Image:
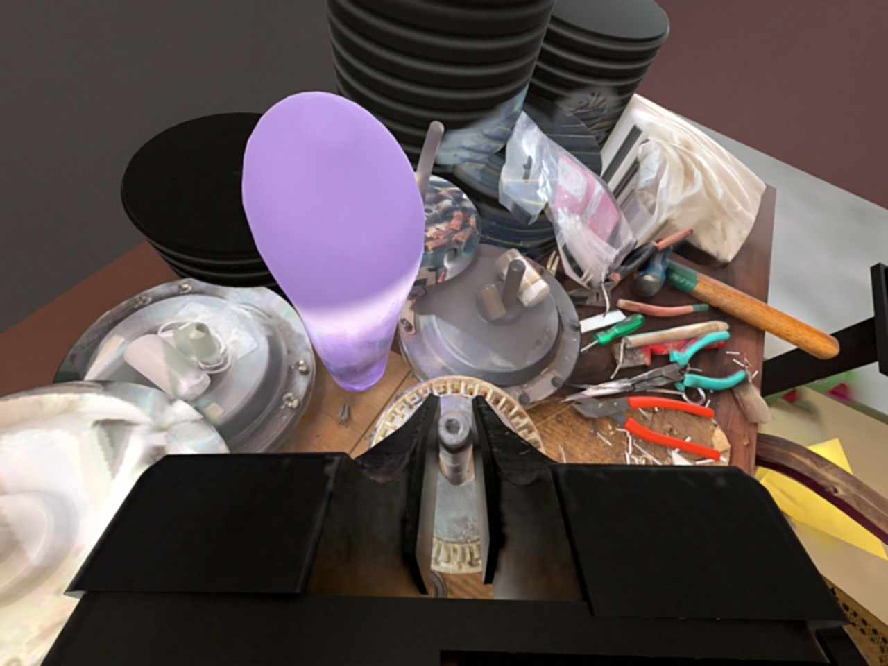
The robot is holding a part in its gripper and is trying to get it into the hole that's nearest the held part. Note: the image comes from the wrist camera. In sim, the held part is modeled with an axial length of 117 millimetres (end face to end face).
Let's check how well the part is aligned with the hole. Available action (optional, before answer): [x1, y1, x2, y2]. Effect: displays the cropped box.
[400, 390, 530, 520]
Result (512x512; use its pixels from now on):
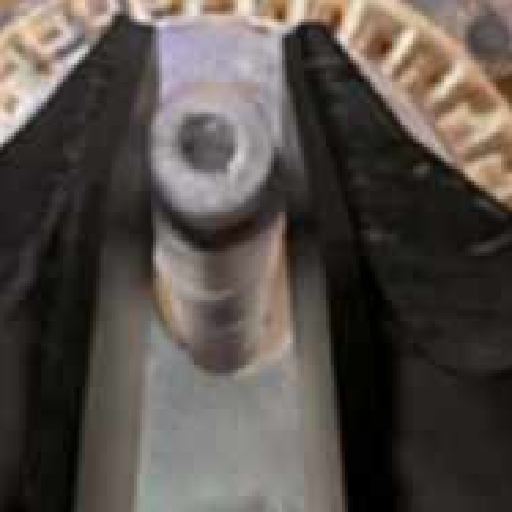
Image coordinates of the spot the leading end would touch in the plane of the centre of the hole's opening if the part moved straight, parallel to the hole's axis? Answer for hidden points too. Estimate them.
(217, 333)
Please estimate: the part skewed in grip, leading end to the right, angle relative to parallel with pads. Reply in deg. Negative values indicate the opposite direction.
1
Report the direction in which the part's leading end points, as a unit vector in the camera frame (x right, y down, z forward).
[0.04, 0.51, 0.86]
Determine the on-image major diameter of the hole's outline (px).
166
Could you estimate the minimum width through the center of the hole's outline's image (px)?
153
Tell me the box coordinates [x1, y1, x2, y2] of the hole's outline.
[156, 203, 311, 368]
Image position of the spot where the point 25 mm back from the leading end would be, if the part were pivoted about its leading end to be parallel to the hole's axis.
(249, 314)
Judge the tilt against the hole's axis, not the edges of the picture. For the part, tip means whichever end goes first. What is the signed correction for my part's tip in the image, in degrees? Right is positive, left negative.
-10°
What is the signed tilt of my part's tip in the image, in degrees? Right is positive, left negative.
10°
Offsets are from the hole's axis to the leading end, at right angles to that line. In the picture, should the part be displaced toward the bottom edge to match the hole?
No
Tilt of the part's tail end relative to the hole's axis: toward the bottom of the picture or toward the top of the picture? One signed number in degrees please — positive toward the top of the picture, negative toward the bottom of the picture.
3
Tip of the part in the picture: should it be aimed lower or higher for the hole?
higher
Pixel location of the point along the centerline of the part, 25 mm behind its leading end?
(220, 306)
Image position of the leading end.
(221, 331)
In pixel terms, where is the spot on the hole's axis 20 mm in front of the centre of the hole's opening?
(257, 267)
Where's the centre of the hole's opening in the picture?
(234, 283)
